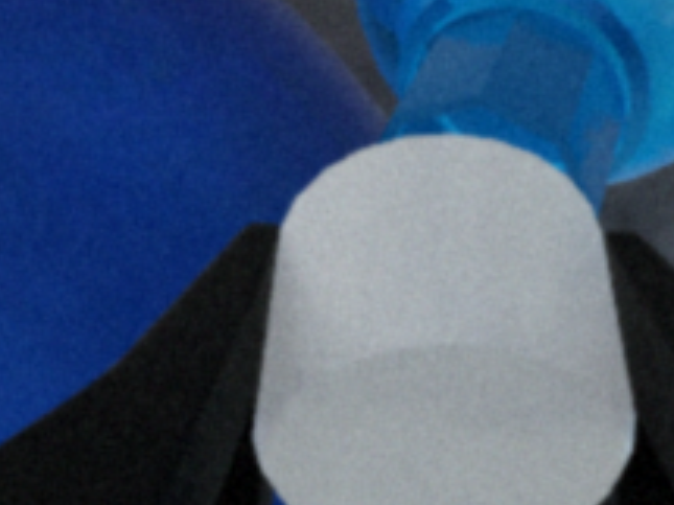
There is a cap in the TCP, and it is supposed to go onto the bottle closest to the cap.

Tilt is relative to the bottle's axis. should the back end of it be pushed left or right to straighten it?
left
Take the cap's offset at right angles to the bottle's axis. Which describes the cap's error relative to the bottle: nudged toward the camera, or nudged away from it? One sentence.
It's nudged toward the camera.
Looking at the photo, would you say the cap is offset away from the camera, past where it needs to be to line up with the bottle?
No
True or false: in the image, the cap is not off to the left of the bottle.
False
